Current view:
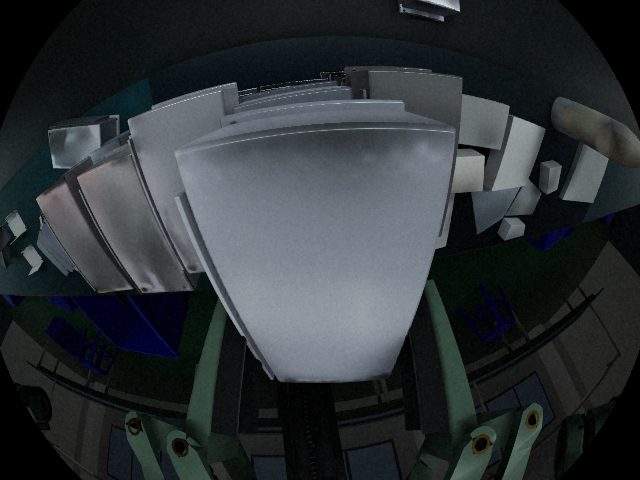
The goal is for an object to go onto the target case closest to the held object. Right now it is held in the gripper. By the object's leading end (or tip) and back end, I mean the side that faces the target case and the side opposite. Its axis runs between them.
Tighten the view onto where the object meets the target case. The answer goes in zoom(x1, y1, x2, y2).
zoom(140, 60, 510, 430)
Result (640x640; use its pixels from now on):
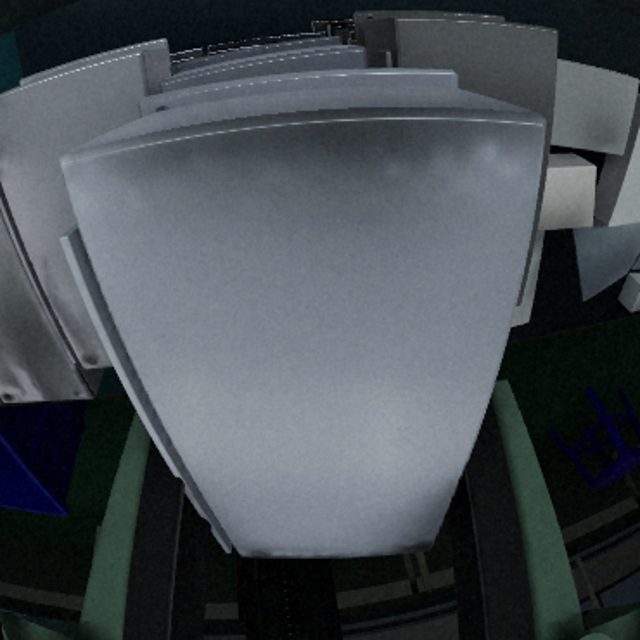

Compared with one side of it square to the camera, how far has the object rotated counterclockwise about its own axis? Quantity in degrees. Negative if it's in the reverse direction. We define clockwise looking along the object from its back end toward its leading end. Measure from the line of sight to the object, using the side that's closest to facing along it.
4.4

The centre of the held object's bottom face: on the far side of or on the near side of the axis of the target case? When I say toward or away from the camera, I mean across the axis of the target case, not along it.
Far side

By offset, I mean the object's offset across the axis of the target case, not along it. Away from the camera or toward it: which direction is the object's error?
Away from the camera.

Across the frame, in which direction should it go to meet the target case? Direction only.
left

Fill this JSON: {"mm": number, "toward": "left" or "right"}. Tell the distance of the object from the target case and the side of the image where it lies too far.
{"mm": 3.2, "toward": "right"}

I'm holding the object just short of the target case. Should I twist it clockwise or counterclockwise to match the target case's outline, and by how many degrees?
Counterclockwise, 2.8 degrees.

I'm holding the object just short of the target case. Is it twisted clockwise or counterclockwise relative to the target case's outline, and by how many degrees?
Clockwise, 2.8 degrees.

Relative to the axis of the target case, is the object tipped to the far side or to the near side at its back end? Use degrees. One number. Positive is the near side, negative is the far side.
4.1

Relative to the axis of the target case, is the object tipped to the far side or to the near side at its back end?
Near side

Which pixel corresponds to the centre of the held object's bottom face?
x=317, y=342

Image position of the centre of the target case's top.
x=286, y=240

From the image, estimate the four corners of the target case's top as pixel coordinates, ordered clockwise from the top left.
x=144, y=86, x=367, y=46, x=382, y=349, x=236, y=375

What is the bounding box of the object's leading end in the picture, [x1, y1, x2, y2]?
[137, 70, 456, 476]

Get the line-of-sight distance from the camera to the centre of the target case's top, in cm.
11.4 cm

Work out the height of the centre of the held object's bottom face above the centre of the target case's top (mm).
36.4

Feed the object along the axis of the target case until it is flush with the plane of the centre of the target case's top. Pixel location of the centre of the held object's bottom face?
x=300, y=257

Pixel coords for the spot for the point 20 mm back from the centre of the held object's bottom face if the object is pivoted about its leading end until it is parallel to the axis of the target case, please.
x=332, y=415

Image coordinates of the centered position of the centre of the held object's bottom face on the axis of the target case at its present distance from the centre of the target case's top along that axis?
x=299, y=323

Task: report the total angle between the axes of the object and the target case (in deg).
8.6
